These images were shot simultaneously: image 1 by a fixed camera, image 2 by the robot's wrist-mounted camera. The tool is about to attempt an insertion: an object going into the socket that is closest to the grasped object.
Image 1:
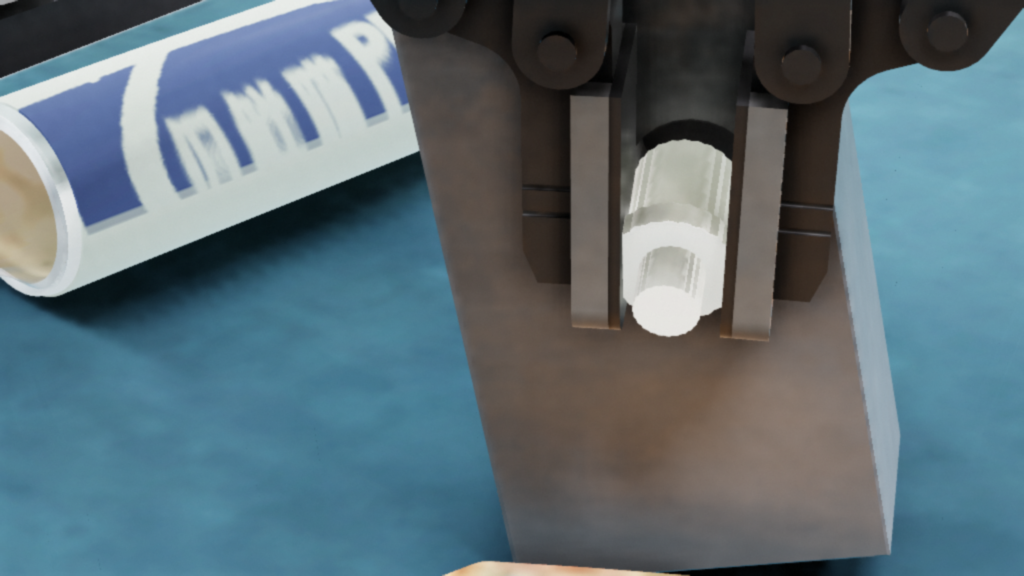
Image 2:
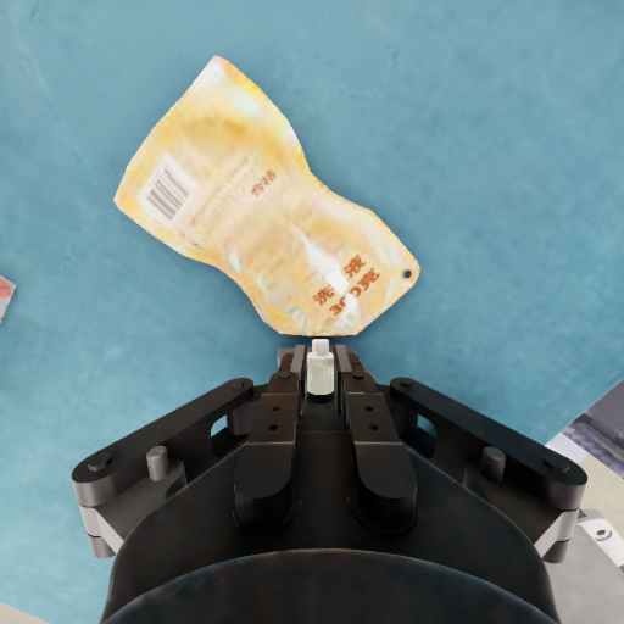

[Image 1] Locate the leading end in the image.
[687, 177]
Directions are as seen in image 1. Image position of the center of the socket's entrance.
[692, 179]
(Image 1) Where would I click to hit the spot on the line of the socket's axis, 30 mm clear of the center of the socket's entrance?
[669, 279]
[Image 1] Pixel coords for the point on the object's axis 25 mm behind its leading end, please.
[668, 296]
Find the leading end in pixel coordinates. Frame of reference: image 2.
[320, 390]
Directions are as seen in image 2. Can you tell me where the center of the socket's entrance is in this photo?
[319, 394]
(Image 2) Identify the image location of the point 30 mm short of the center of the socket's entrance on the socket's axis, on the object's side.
[320, 344]
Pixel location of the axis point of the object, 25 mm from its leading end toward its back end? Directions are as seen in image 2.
[320, 345]
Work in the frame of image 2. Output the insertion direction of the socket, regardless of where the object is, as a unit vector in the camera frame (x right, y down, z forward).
[-0.01, 0.96, 0.29]
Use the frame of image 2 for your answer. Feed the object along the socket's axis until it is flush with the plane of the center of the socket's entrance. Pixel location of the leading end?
[320, 396]
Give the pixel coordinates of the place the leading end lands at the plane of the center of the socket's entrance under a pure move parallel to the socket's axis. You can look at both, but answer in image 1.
[690, 166]
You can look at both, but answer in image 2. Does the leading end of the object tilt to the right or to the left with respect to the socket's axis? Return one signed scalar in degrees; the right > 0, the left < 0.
1
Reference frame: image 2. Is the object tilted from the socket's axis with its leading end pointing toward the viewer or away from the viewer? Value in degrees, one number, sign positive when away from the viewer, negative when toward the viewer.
-13
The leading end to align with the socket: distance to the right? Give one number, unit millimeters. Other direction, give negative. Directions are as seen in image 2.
-0.5
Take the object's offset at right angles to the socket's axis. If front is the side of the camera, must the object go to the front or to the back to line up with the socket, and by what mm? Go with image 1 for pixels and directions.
To the back, 1.9 mm.
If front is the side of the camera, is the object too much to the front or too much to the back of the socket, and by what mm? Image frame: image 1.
Too much to the front, 1.9 mm.
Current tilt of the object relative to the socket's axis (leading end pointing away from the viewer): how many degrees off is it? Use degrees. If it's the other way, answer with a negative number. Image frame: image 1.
-13
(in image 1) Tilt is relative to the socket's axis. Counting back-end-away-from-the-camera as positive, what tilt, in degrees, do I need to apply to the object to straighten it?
-13 degrees
